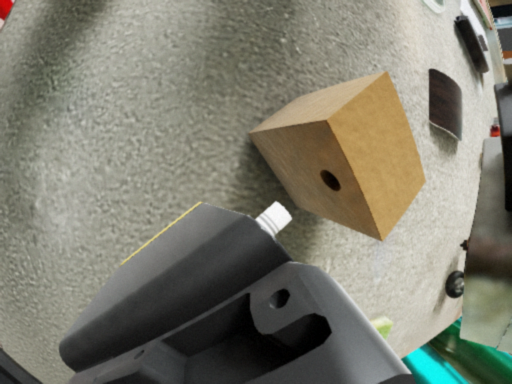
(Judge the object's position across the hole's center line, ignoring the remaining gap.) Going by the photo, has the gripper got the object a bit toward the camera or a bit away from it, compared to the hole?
A bit toward the camera, 5.5 mm.

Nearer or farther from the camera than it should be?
nearer

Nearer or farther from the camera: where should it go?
farther

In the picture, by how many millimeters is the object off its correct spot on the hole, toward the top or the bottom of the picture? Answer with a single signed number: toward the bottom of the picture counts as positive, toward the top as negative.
-4.7 mm

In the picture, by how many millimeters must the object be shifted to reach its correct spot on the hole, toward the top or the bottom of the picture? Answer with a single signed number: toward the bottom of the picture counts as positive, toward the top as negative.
+4.7 mm
